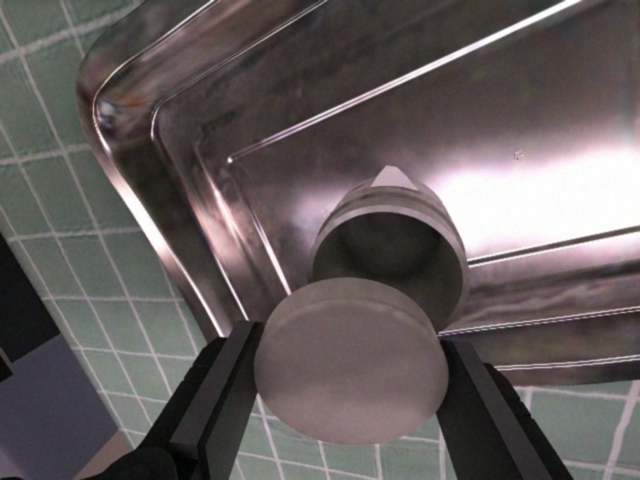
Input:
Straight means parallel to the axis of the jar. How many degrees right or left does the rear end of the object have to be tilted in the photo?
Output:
10.3° left.
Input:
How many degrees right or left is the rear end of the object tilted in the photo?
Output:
10.3° right.
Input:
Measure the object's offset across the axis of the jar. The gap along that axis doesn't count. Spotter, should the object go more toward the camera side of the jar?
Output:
Yes
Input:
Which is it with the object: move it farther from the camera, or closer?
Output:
Move it closer to the camera, 23.7 mm.
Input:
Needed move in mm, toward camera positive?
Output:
23.7 mm
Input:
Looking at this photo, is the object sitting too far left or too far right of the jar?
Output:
It's sitting too far left.
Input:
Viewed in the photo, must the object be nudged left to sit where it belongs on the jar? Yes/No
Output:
No
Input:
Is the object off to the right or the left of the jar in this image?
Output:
The left
